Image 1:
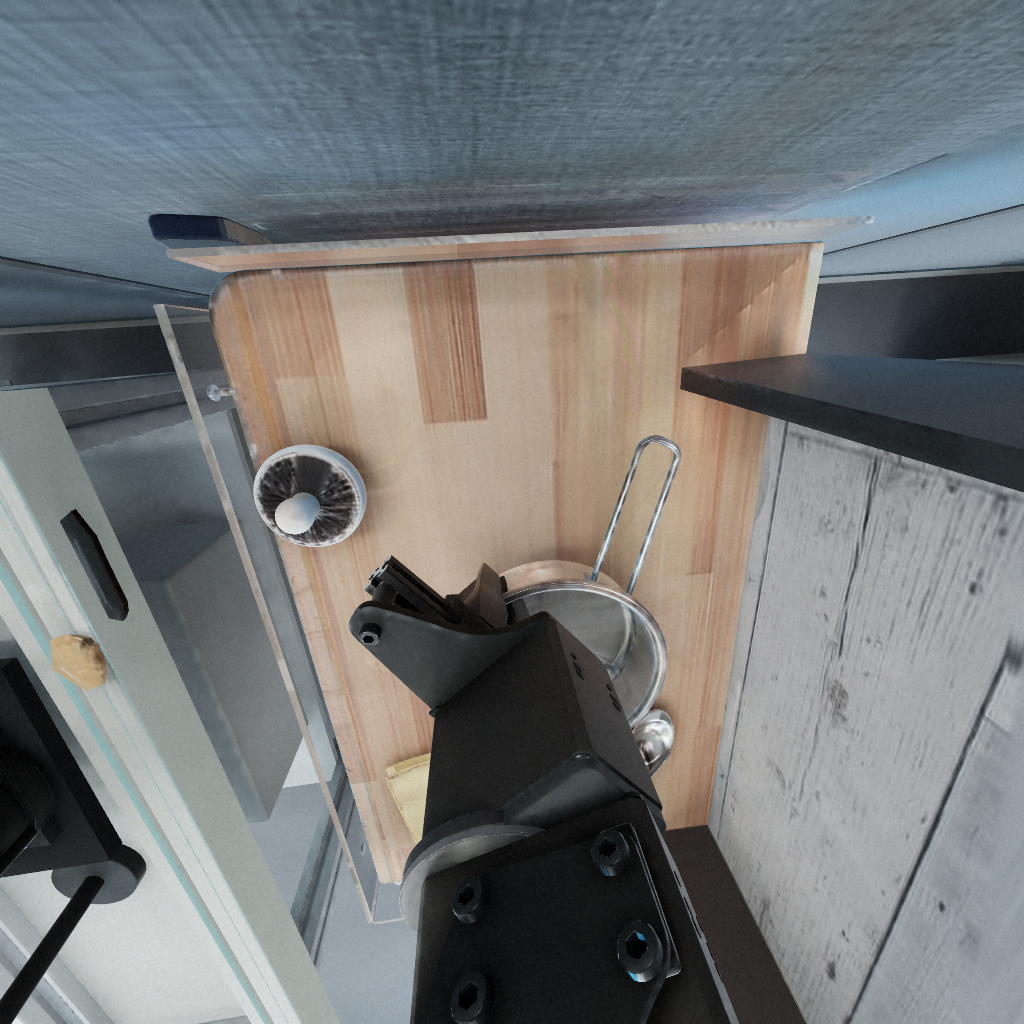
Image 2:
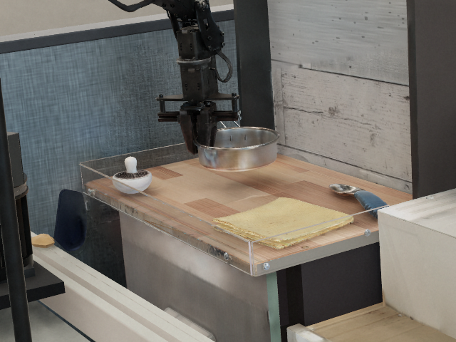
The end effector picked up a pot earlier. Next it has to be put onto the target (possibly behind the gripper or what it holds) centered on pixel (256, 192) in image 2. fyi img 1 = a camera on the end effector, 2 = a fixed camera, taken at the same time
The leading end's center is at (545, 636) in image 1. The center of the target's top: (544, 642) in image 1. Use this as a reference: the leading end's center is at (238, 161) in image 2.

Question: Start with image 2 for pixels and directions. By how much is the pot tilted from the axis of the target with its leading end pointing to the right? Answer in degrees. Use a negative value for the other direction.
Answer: -1
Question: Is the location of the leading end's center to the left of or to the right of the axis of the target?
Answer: left
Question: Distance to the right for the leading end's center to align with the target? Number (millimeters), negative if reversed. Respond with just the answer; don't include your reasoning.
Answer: 18.1
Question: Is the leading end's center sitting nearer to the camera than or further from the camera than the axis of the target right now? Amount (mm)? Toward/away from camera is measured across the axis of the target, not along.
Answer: 22.2 mm further
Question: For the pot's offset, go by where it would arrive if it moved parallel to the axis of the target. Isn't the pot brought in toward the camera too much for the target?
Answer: No
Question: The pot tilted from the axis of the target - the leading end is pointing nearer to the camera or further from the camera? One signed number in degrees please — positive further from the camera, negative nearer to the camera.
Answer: 1
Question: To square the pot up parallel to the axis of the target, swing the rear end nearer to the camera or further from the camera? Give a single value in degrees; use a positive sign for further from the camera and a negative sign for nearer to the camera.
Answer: 1
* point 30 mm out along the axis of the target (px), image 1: (554, 679)
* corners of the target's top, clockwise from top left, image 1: (195, 272), (827, 235), (725, 832), (375, 885)
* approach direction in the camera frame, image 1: [-0.10, -0.36, 0.93]
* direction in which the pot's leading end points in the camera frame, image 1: [-0.10, -0.38, 0.92]
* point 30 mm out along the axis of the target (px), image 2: (254, 167)
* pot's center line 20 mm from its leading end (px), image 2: (237, 144)
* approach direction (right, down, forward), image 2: [0.08, 0.96, 0.26]
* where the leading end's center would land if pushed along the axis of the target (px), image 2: (240, 188)
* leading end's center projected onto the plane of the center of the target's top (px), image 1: (535, 601)
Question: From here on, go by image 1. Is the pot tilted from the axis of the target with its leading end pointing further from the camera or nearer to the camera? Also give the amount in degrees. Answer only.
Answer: 1° nearer
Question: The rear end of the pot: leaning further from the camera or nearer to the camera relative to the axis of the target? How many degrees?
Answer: 1° further
